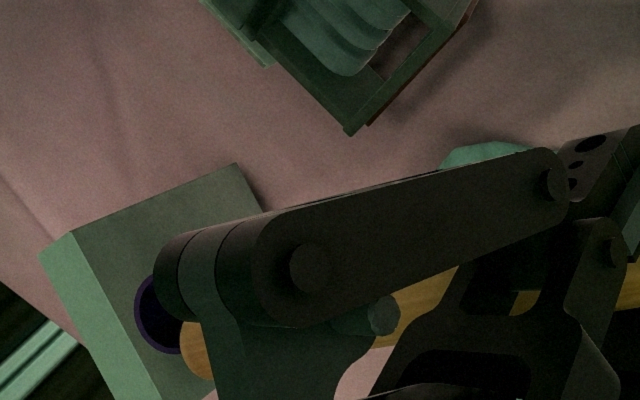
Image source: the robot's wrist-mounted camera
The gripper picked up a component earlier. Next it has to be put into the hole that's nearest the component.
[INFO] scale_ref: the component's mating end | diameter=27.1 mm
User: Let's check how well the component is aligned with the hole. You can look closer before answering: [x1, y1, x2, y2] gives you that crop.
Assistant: [70, 170, 300, 400]
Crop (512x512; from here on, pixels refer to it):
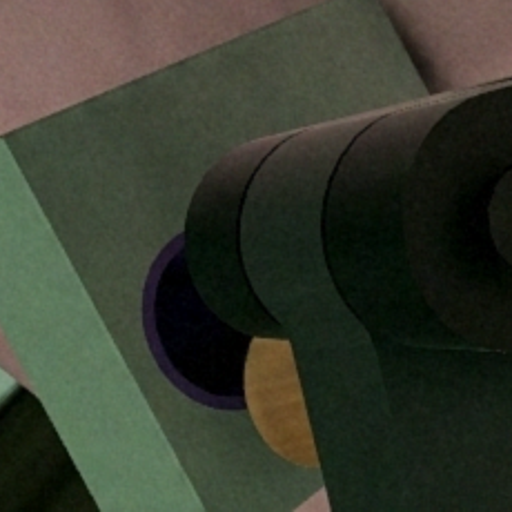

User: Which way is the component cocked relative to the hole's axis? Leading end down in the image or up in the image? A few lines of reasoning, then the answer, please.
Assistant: Leading end at [305, 383]
10 mm back along its center line: [346, 374]
If it were straight, that would be at [341, 371]
The difference has a component of 3.9 px down in the image
At about 6.35 px/mm, that's 3.9 / 6.35 = 0.6 mm
Its back end leans asin(0.6 / 10) = 3° that way, so its leading end points up in the image
Answer: Up

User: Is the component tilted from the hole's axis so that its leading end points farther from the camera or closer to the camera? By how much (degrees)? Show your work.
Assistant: If it were straight, the component would be seen about 35° from end-on
It's seen about 40° from end-on
Its back end leans 40 - 35 = 5° farther from the camera, so its leading end points closer to the camera
Answer: 5° closer

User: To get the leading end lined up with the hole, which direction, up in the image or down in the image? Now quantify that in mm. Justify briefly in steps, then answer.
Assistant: Leading end at [305, 383], hole at [229, 314]
Gap along the axis ≈ 14.7 mm
Pushed straight in, it lands at [257, 400]
Its miss has a component of 90.3 px down in the image
Scale that way ≈ 5.88 px/mm
Offset = 90.3 / 5.88 = 15.4 mm
Answer: 15.4 mm up
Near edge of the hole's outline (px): [159, 338]
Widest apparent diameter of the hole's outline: 164 px
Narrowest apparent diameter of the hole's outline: 141 px
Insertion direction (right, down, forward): [-0.68, 0.34, 0.65]
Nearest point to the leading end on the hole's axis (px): [276, 294]
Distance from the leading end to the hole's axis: 15.4 mm
